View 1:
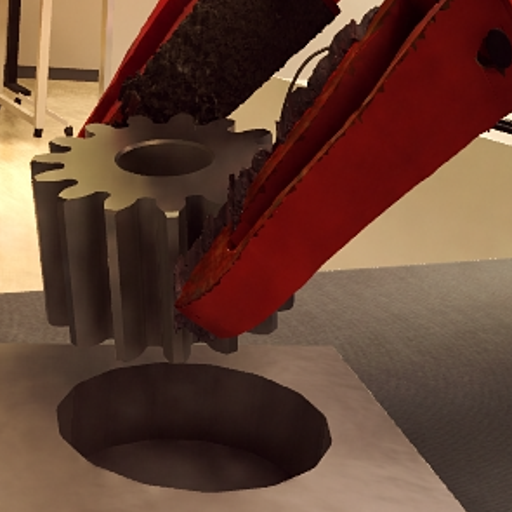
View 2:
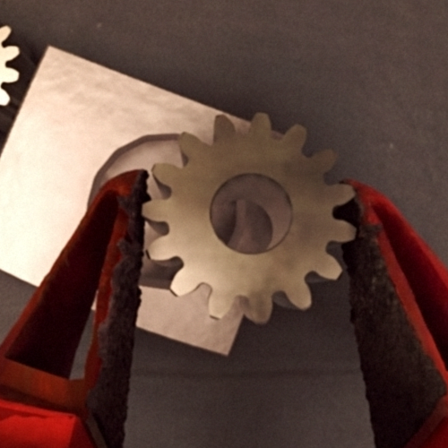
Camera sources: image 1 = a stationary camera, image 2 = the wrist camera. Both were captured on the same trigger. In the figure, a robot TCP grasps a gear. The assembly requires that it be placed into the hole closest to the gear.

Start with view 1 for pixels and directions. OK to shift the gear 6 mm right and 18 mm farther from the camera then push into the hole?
Not yet. That move goes the wrong way. Swing the gear's rear end 7 degrees right and 10 degrees farther from the camera, pivoting on its leading end. Move the gear 6 mm right and 18 mm closer to the camera. Then push it straight in.
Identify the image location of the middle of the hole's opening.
(196, 418)
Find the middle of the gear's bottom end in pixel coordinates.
(171, 295)
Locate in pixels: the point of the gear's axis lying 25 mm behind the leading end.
(165, 159)
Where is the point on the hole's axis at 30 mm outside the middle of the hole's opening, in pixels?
(216, 237)
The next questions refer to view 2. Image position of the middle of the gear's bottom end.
(241, 230)
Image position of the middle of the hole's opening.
(166, 211)
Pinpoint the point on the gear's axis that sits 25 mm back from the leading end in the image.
(251, 213)
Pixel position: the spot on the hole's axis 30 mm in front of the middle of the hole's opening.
(166, 216)
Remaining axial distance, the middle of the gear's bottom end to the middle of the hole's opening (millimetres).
14 mm
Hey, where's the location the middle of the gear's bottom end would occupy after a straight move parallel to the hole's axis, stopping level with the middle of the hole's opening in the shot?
(233, 227)
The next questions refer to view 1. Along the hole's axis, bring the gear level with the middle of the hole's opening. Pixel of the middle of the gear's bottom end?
(163, 369)
